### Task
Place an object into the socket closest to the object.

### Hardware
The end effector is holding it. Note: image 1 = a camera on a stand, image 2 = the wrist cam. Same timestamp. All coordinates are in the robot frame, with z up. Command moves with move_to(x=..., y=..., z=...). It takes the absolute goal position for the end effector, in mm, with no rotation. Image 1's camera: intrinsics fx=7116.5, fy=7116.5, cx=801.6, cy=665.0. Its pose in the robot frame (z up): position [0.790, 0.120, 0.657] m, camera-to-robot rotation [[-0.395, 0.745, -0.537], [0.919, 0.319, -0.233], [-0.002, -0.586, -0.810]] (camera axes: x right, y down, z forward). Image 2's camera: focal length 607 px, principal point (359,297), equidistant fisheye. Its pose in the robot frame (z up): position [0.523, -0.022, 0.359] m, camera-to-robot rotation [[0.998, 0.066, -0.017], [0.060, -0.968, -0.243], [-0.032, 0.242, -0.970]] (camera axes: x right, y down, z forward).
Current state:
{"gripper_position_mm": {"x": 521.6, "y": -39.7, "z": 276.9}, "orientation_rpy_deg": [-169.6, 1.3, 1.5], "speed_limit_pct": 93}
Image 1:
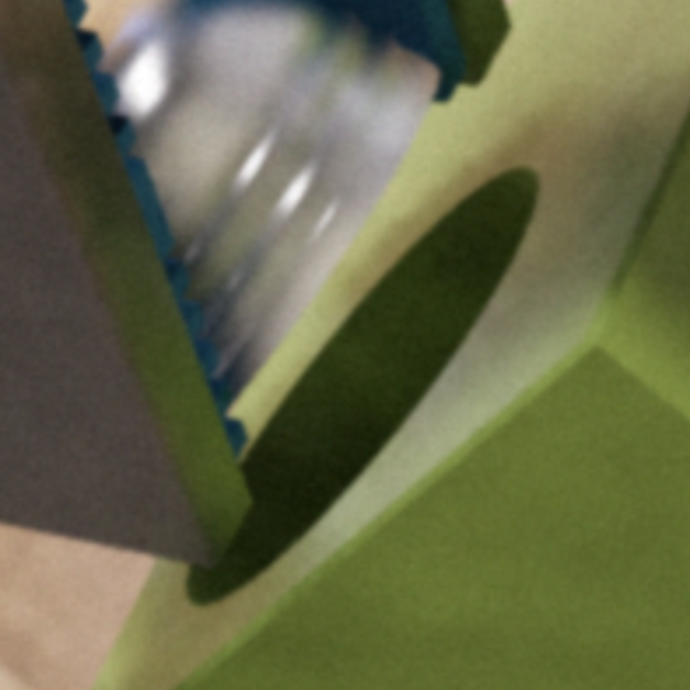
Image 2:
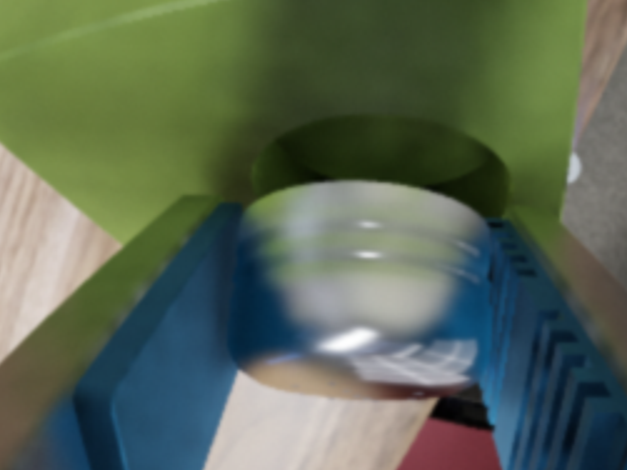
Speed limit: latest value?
93%

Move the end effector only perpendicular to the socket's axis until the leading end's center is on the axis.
move_to(x=523.6, y=-41.6, z=274.1)
